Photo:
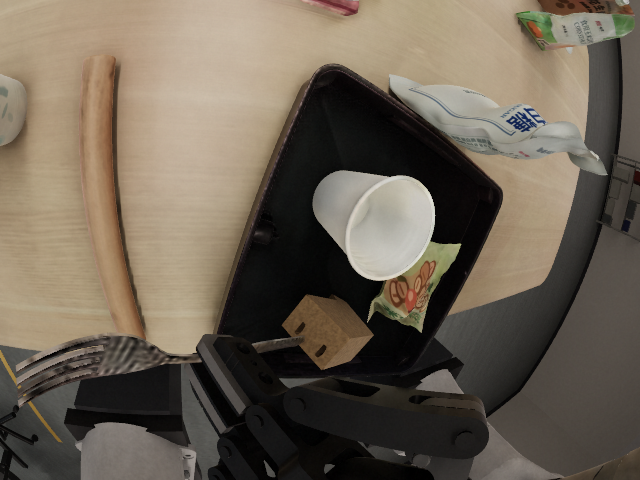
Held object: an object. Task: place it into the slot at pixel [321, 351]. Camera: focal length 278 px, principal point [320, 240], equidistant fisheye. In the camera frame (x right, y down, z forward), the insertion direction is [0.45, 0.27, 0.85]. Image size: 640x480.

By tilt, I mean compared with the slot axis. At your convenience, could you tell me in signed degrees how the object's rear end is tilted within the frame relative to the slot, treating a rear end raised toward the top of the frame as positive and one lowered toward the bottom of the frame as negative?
-3°

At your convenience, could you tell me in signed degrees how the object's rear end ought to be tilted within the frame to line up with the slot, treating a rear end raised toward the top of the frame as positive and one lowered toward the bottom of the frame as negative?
+3°

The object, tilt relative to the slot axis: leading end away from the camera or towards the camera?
Away

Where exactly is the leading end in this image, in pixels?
[303, 340]

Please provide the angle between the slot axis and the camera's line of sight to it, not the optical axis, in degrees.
27°

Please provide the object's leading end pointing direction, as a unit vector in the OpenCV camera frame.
[0.41, 0.22, 0.88]

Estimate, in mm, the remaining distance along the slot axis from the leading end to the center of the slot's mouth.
21 mm

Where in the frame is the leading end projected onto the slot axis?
[307, 353]

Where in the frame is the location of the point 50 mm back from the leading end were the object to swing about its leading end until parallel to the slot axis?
[257, 343]

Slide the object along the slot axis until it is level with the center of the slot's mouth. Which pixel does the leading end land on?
[317, 339]
